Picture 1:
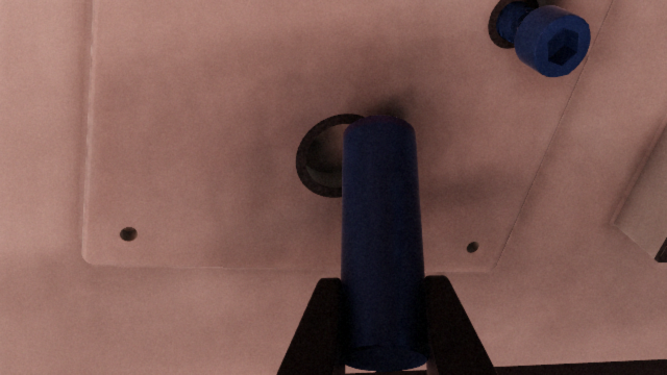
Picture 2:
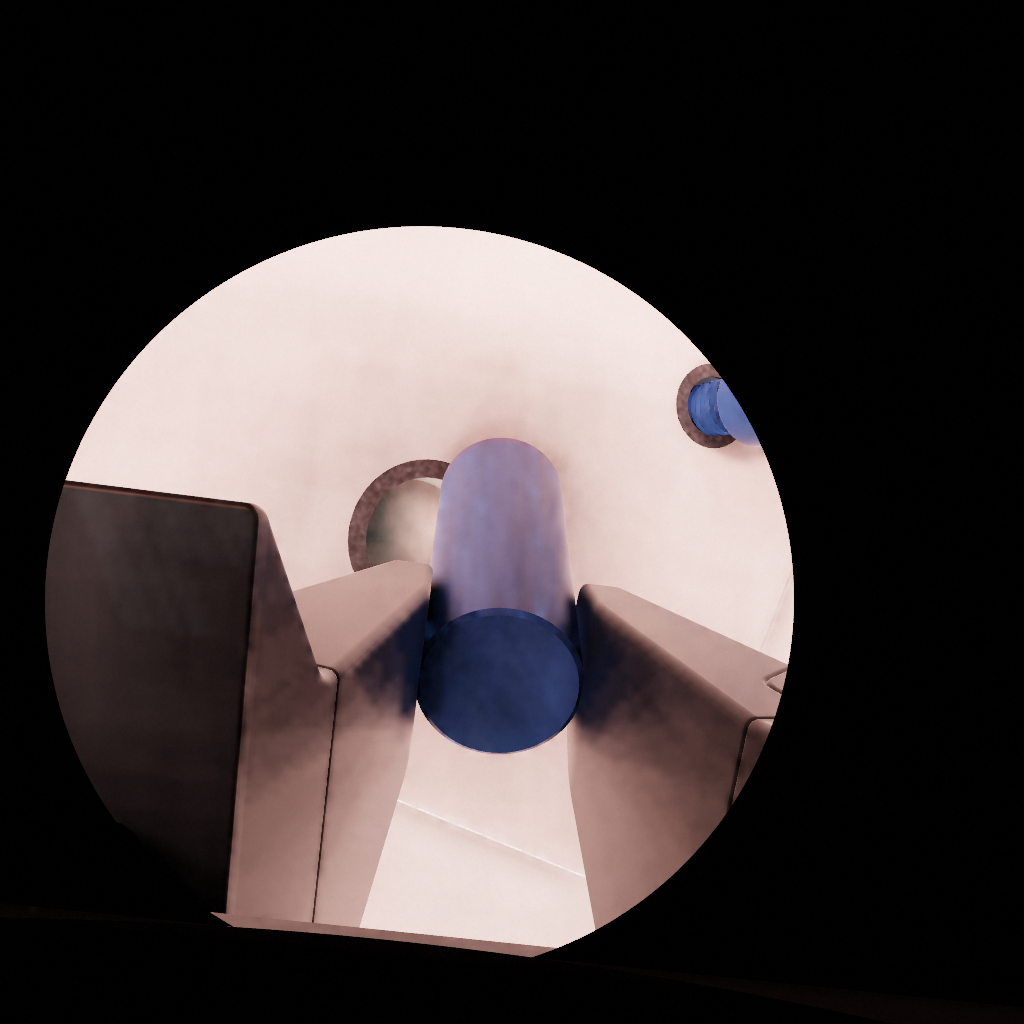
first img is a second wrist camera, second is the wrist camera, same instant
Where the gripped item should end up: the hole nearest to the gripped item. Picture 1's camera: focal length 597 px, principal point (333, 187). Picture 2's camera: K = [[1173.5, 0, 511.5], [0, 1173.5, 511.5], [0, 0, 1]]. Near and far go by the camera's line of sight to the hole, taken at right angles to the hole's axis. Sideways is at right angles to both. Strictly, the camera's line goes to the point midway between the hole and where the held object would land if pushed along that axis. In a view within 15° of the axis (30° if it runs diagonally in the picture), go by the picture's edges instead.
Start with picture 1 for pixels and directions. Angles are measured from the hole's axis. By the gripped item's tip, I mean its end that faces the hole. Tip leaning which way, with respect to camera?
Toward the camera.

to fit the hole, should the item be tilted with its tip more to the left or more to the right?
left

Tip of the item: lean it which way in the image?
Left

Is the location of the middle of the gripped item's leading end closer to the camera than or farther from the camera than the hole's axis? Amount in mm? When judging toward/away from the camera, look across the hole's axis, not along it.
3.4 mm closer

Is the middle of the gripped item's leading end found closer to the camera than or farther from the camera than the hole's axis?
closer

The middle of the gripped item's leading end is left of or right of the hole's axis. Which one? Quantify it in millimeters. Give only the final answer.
9.7 mm right

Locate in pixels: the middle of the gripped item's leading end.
(379, 135)

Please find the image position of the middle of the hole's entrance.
(341, 157)

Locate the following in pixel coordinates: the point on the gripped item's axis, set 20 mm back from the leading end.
(381, 215)

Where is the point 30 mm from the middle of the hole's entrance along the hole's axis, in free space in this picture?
(385, 230)

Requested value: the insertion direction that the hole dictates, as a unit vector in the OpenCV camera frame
[-0.27, -0.51, 0.82]

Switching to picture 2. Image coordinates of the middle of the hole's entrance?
(427, 540)

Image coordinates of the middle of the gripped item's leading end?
(501, 493)

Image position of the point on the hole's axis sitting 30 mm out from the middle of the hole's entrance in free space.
(512, 545)

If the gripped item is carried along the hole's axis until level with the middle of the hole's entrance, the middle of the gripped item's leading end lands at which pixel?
(483, 494)

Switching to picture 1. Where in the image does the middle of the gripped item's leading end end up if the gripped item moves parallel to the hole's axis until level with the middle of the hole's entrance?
(369, 123)

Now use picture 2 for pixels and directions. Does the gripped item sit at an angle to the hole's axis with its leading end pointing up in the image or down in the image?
up

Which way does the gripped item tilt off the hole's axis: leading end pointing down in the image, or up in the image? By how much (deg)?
23° up
